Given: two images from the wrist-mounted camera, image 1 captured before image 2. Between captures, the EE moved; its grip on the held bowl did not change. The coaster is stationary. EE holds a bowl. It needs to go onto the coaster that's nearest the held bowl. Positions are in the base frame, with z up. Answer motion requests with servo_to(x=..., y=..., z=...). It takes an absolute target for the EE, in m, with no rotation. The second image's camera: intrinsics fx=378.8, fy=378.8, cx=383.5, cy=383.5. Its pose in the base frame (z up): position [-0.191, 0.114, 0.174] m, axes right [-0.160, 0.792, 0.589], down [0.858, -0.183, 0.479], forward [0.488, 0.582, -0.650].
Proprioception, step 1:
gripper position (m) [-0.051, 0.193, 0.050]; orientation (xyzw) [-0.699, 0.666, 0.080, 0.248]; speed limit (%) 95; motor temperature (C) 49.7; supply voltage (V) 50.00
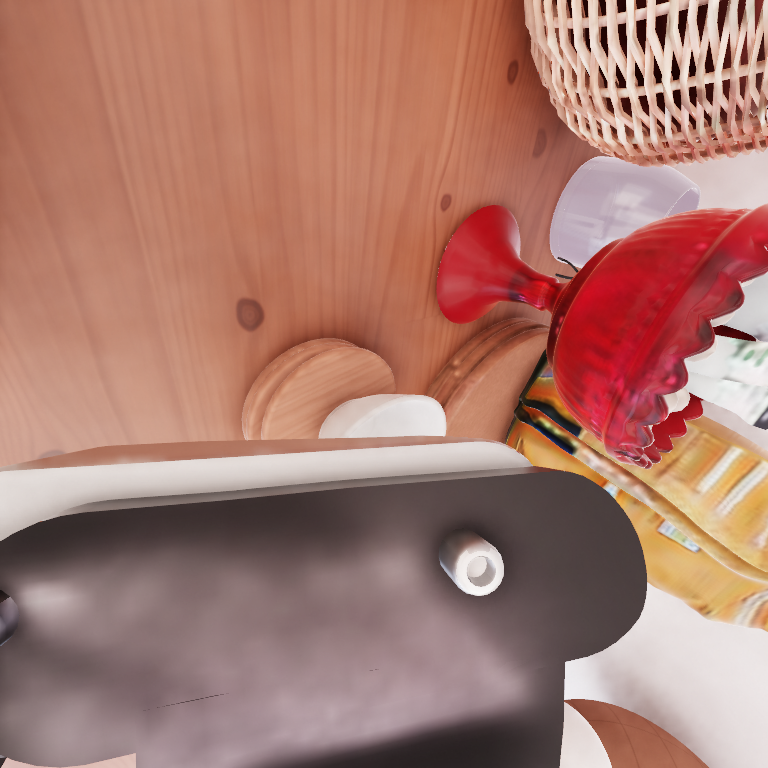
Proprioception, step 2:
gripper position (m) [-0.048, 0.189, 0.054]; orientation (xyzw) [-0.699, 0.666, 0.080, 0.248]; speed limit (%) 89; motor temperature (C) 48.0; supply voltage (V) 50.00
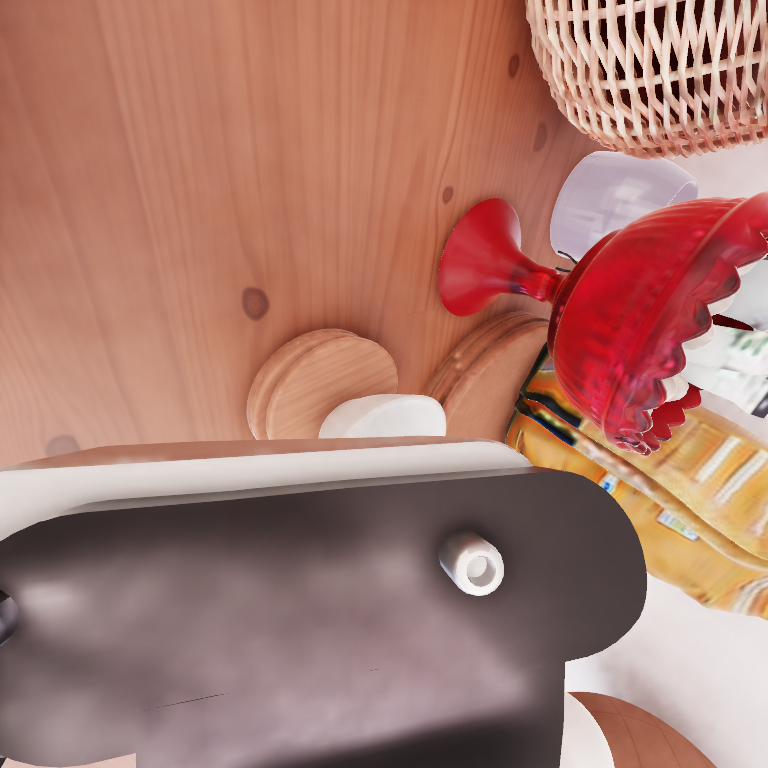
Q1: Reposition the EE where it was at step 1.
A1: servo_to(x=-0.051, y=0.193, z=0.050)
